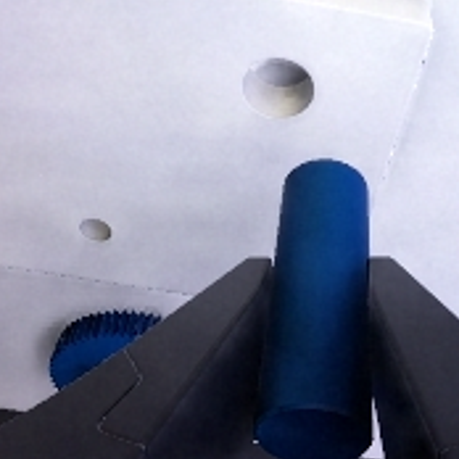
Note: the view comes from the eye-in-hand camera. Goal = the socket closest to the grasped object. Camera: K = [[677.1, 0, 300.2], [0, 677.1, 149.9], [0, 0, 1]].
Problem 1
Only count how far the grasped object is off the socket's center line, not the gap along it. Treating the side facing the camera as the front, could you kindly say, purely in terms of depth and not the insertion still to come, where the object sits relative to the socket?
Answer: In front of it

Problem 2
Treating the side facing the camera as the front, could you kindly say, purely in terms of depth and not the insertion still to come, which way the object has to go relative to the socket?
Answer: Toward the back

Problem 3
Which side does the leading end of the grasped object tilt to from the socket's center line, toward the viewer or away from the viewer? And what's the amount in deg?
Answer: 0°

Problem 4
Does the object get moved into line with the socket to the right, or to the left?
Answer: left

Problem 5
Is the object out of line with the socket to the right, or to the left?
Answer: right
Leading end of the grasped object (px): (325, 189)
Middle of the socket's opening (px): (277, 89)
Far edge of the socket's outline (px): (276, 118)
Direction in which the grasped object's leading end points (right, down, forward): [0.06, -0.63, 0.77]
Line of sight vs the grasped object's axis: 42°
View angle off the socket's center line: 34°
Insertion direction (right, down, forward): [0.05, -0.63, 0.77]
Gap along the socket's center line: 36.8 mm
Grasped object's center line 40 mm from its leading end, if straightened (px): (319, 378)
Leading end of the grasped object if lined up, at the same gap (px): (263, 197)
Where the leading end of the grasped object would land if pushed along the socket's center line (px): (329, 82)
